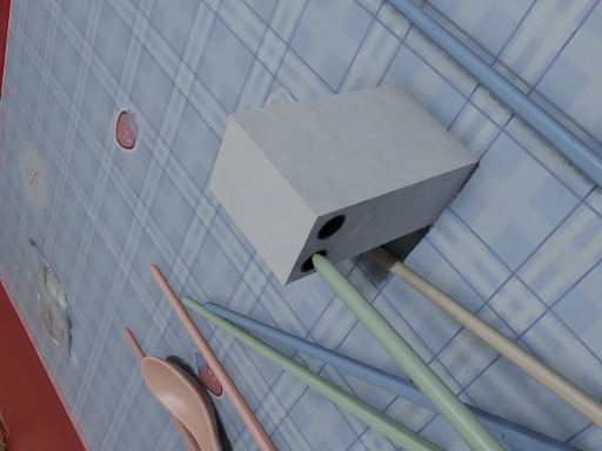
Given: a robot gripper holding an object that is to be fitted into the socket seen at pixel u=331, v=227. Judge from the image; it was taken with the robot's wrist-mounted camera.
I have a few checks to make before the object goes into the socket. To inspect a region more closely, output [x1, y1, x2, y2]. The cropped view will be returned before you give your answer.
[260, 220, 400, 360]
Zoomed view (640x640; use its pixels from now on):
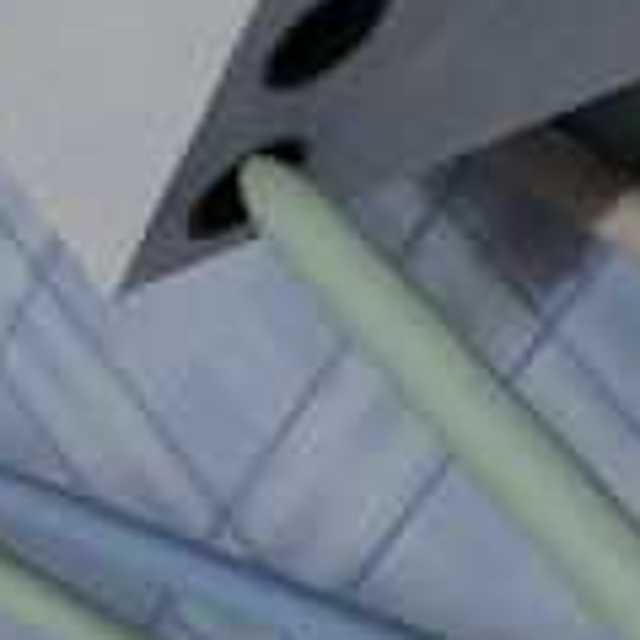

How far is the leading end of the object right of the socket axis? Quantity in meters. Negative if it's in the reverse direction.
-0.0090

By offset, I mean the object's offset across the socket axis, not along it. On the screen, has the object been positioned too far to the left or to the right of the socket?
It has been positioned too far to the left.

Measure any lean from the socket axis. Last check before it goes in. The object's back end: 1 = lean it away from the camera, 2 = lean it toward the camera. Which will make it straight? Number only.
1

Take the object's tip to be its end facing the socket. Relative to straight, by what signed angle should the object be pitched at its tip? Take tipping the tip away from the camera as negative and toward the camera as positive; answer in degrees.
+4°

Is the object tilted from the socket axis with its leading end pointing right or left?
Left

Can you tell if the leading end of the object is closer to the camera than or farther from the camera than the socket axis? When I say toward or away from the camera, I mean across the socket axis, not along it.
Farther
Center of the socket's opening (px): (327, 35)
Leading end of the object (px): (246, 160)
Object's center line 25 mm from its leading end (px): (500, 440)
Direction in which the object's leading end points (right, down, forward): [-0.59, -0.65, 0.48]
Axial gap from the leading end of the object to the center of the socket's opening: 0.0015 m
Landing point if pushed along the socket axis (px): (232, 144)
